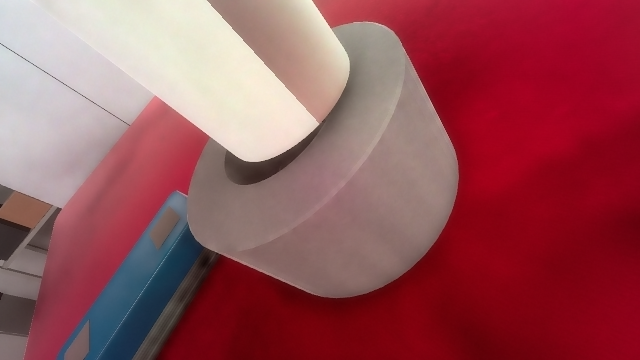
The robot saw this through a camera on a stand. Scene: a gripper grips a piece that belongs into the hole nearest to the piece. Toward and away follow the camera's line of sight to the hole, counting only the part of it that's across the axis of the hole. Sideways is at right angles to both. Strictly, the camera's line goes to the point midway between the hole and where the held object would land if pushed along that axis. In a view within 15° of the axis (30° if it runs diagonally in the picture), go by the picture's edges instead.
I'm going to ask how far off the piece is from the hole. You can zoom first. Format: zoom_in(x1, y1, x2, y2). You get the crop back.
zoom_in(130, 0, 430, 300)
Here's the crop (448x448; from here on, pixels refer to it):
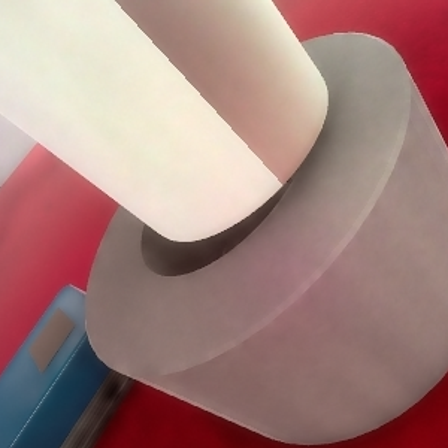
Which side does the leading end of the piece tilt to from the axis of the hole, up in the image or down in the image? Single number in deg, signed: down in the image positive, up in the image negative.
1
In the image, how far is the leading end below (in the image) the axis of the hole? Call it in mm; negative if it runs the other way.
-7
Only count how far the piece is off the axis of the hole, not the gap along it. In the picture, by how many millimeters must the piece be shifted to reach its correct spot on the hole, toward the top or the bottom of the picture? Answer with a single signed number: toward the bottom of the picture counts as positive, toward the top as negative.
+7 mm
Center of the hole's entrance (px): (216, 181)
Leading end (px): (237, 156)
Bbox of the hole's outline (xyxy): [140, 97, 308, 276]
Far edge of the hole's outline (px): (189, 150)
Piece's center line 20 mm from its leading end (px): (170, 85)
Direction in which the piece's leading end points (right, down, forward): [0.59, 0.53, 0.61]
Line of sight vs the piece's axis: 66 degrees
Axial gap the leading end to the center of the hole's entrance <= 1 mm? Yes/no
Yes
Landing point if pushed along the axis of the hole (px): (239, 158)
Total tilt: 2 degrees
